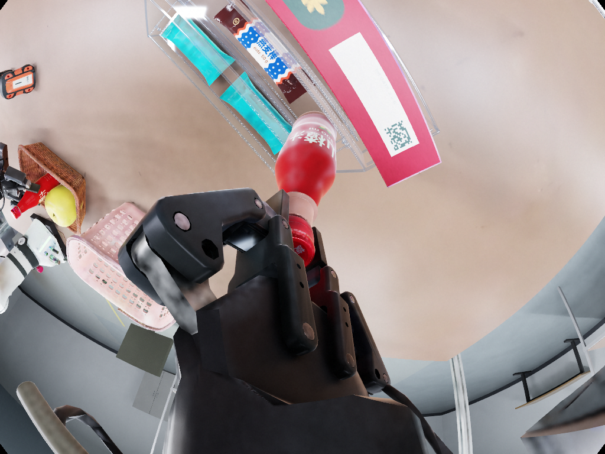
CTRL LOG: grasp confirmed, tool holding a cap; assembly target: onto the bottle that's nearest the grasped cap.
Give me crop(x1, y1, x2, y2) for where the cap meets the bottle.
crop(240, 180, 340, 280)
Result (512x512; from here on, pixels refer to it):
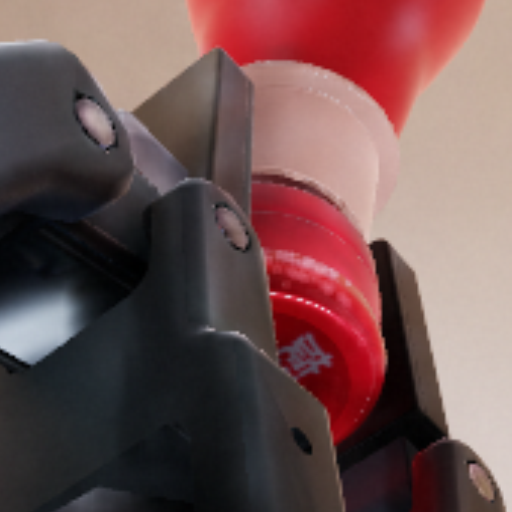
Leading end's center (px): (256, 282)
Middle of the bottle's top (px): (266, 246)
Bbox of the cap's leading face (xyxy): [136, 179, 375, 374]
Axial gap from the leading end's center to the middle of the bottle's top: 4 mm
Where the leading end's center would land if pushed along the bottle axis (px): (261, 261)
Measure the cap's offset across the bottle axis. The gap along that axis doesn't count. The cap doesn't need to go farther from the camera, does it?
No, it doesn't.
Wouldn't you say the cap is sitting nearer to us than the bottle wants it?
No
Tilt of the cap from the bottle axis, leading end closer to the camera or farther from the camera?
Farther
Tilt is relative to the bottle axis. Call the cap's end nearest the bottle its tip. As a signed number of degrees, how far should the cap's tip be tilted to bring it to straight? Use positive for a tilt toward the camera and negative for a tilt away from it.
+9°
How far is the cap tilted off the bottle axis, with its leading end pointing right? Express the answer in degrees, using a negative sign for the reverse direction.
-7
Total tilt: 11°
